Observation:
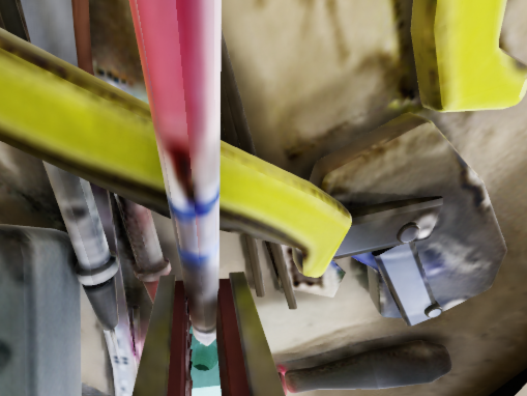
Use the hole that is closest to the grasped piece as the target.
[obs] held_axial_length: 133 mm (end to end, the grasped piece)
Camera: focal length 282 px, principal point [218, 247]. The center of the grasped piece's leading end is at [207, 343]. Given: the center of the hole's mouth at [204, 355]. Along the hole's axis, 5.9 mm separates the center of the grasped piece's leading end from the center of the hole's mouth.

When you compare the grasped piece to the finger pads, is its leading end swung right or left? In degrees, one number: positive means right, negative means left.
+2

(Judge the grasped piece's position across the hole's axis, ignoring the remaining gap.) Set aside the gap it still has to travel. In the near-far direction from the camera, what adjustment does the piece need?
Move it nearer the camera.
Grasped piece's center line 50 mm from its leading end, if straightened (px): [225, 259]

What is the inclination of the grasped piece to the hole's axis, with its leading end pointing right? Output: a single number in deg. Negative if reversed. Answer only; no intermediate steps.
+6
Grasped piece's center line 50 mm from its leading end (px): [199, 251]
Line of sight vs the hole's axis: 14°

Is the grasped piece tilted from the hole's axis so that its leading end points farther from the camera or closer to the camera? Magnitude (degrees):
Closer, 1°
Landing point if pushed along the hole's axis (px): [205, 348]
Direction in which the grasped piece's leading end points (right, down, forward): [0.00, 0.60, 0.80]
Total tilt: 6°
